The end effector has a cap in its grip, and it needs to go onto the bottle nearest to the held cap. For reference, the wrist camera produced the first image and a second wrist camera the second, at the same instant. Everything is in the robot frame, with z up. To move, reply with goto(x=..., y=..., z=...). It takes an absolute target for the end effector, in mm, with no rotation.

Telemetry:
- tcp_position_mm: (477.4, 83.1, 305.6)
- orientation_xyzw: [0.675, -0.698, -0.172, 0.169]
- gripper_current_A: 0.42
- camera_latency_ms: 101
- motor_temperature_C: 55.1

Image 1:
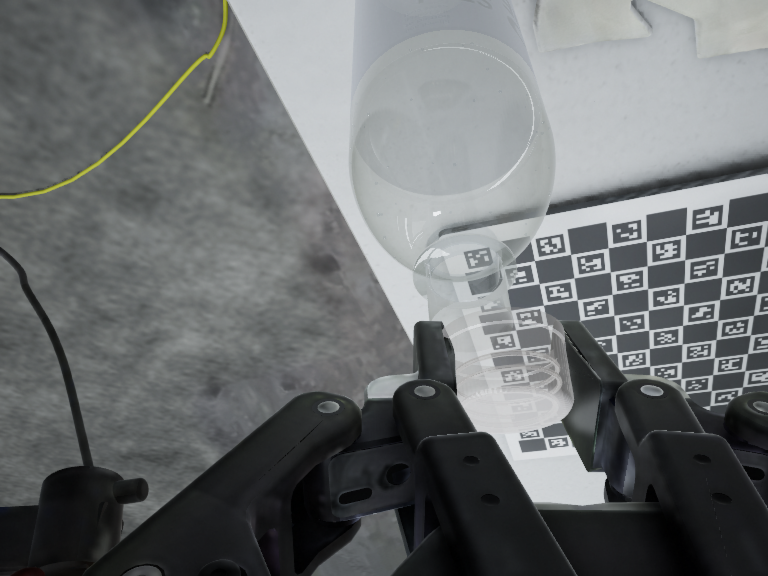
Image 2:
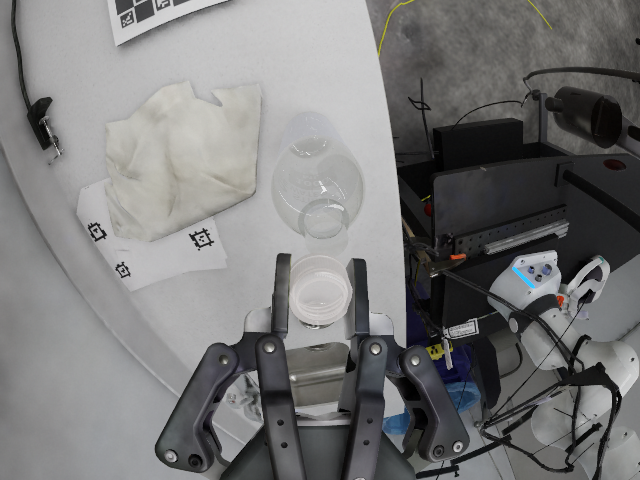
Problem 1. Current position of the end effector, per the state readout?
(477.4, 83.1, 305.6)
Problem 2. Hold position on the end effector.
goto(x=477.4, y=83.1, z=305.6)
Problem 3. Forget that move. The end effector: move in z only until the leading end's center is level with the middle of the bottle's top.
goto(x=477.4, y=83.1, z=271.4)
